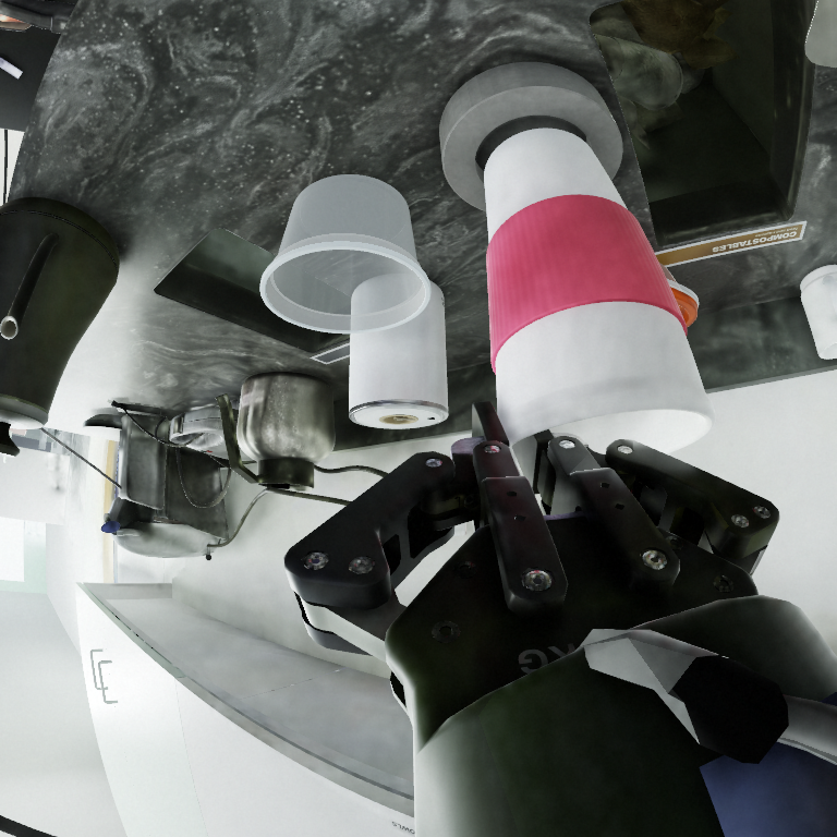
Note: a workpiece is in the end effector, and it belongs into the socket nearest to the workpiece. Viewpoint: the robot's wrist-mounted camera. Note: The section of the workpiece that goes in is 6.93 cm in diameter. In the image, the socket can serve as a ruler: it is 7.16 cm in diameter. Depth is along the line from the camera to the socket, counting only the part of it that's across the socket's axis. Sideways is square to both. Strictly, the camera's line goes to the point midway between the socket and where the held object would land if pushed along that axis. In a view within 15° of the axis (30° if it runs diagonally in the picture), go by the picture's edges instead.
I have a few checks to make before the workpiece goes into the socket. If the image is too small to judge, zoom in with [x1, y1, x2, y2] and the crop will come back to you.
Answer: [320, 10, 770, 460]
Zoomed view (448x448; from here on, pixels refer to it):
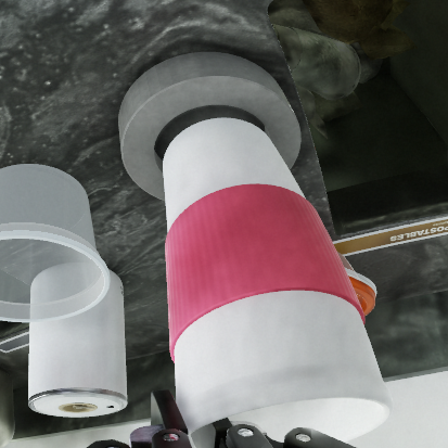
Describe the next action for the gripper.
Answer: Tilt the workpiece's tail end 2.0° left and 5.0° to the far side, pivoting on its leading end. Move the workpiece 1.8 mm left. Then guide it straight in.
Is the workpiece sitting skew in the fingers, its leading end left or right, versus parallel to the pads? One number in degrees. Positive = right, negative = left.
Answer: 1.3
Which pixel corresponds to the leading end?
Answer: [220, 164]
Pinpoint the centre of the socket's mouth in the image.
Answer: [213, 150]
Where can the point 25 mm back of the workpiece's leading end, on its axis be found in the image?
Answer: [229, 191]
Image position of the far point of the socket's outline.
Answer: [223, 188]
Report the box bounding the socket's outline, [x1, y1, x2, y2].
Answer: [153, 104, 270, 189]
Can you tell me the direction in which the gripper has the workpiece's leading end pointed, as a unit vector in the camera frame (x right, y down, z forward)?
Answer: [-0.02, -0.94, 0.33]
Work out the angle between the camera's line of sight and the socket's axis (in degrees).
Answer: 42.9
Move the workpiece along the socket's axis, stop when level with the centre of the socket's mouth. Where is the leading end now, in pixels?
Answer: [216, 149]
